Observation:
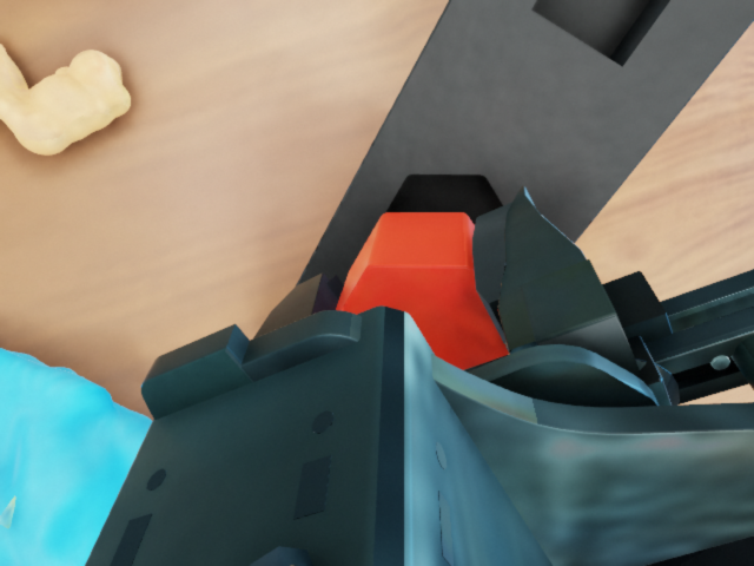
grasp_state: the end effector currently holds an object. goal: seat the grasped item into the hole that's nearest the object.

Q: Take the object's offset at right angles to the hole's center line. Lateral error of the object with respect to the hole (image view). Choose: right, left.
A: Left
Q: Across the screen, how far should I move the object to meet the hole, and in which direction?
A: 3 mm to the right
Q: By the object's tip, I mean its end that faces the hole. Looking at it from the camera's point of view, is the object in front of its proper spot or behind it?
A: behind
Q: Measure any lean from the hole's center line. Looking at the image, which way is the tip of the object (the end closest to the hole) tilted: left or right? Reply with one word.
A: left
